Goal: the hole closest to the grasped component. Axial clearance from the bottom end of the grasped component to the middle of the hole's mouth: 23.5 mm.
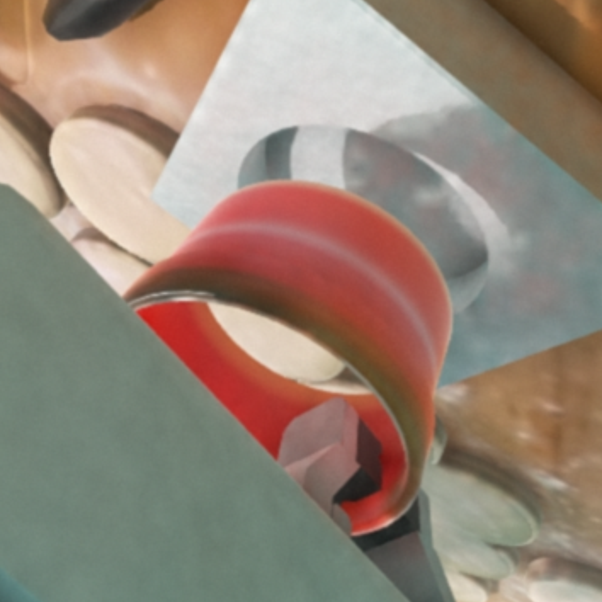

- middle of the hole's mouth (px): [354, 236]
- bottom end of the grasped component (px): [315, 300]
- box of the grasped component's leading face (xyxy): [192, 179, 452, 397]
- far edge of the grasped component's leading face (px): [273, 373]
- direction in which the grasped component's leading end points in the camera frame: [0.36, -0.60, 0.72]
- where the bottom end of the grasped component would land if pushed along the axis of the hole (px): [353, 233]
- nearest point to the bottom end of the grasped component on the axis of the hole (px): [316, 303]

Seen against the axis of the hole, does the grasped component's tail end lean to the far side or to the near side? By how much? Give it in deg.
14 deg to the near side

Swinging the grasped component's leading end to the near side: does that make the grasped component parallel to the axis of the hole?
yes
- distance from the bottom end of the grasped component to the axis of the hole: 1.0 mm
